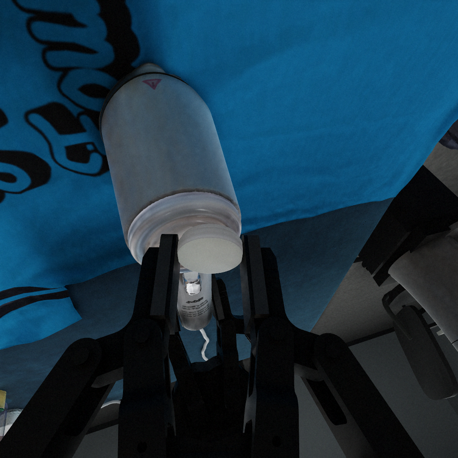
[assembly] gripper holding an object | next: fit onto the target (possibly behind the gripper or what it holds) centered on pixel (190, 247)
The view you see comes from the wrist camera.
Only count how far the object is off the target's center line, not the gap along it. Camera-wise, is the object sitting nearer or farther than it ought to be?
nearer
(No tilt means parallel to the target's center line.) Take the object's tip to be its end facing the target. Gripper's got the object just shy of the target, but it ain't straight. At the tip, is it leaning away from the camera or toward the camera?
Away
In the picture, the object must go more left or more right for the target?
More left
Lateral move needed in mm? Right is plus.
-10 mm
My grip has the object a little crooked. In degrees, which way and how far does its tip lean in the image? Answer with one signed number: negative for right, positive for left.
-15°
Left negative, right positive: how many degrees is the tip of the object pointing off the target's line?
15°
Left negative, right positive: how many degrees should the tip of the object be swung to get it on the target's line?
-15°
